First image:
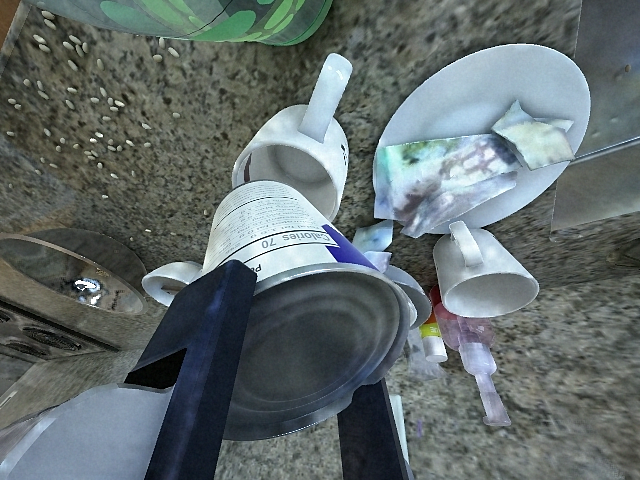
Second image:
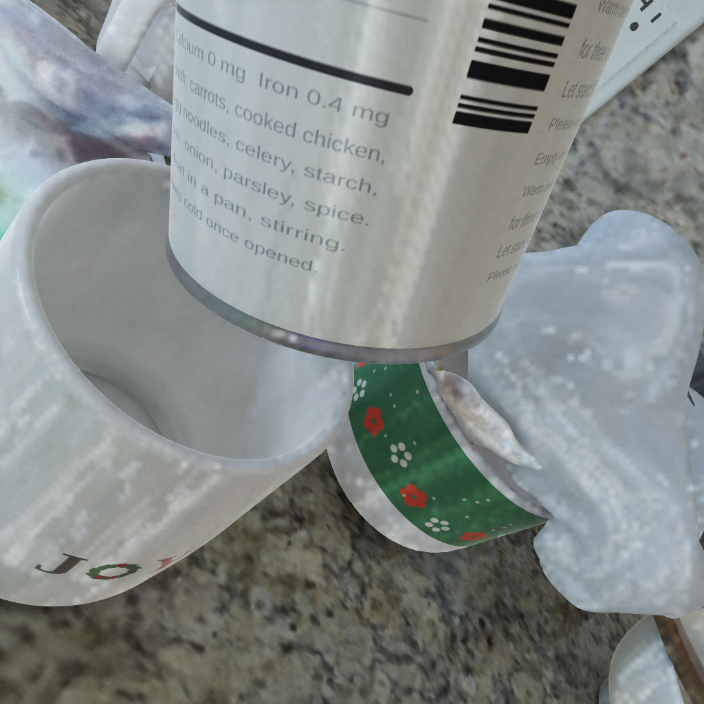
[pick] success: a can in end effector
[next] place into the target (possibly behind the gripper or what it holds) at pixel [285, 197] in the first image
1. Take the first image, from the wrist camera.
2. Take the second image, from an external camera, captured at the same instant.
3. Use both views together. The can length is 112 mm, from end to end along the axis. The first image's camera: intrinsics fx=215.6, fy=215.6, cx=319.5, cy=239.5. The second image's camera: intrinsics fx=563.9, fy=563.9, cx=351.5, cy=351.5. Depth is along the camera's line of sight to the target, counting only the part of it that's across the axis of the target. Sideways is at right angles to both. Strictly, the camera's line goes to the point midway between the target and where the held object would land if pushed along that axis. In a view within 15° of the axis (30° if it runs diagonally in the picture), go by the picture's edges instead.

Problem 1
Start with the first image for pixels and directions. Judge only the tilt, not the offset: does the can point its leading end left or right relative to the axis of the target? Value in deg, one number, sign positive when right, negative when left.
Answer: -16
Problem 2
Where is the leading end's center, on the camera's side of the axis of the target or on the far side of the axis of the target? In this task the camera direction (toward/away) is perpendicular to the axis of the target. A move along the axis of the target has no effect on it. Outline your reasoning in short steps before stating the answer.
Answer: The first image: leading end at (267, 229), target at (285, 197)
The second image: leading end at (339, 262), target at (218, 300)
Let g be the gap along the axis, d the offset away from the first image's camera, and s the offset to the right in the first image
s ≈ -2.0 mm
In the first image it looks 27.9 mm out along the axis: 0.58 g + 0.82 d + 0.01 s = 27.9
In the second image it looks 13.5 mm across the axis (right is positive): 0.88 d - 0.48 s = 13.5
Solving: g = 28.0 mm, d = 14.2 mm
Final answer: Far side
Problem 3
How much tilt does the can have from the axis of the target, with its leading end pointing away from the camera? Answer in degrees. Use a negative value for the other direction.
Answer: 26
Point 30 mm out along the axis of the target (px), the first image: (275, 219)
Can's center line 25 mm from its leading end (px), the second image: (364, 152)
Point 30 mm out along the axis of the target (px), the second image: (292, 222)
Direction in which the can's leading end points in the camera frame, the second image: [-0.21, 0.79, 0.57]
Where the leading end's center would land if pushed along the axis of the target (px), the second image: (268, 327)
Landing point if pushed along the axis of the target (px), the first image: (277, 208)
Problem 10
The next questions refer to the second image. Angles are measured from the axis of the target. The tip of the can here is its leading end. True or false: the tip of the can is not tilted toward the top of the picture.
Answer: True
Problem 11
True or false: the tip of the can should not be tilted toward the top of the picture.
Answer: False
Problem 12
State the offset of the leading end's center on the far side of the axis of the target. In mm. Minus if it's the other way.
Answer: 6.0
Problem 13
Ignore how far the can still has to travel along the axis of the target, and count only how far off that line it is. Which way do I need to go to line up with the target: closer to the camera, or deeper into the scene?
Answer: Closer to the camera.
